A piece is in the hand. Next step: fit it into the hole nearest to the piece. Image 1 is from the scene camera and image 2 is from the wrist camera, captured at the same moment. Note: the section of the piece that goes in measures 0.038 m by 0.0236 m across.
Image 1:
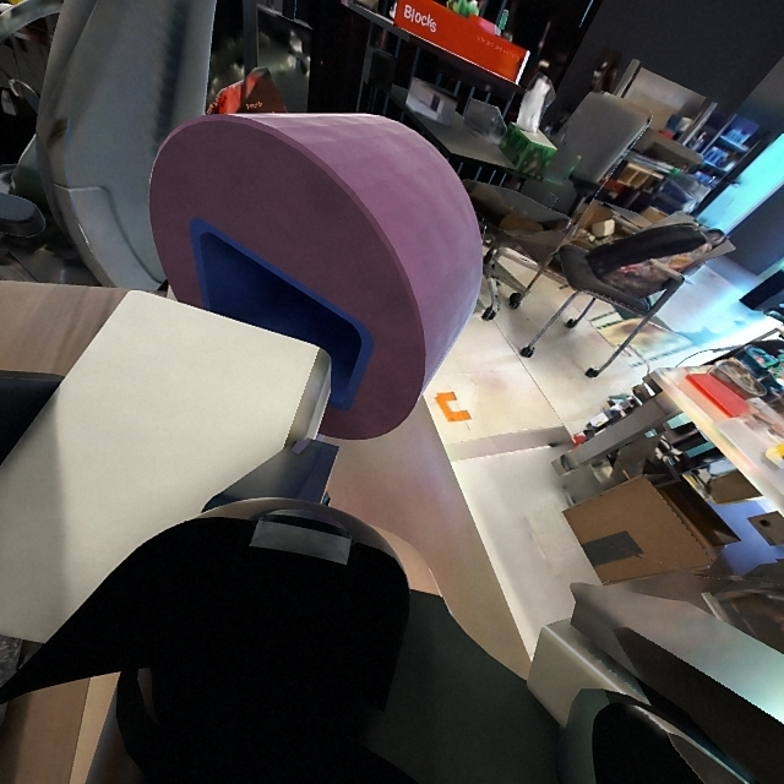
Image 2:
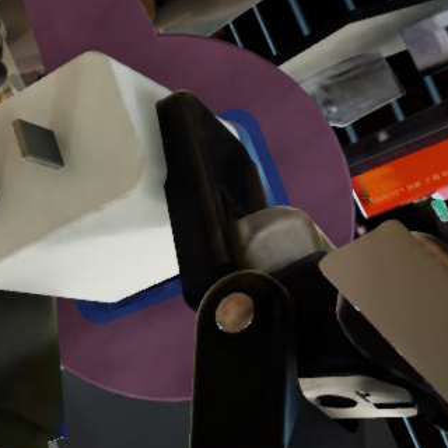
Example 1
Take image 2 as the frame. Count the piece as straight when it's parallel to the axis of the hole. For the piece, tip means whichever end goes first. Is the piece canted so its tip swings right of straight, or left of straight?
Right
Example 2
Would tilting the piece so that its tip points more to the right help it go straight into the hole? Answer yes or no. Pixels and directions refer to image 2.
no
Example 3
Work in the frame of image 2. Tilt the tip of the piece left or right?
Left
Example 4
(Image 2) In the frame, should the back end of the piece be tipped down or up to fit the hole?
down
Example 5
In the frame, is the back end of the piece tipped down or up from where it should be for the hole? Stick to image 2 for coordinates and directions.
up
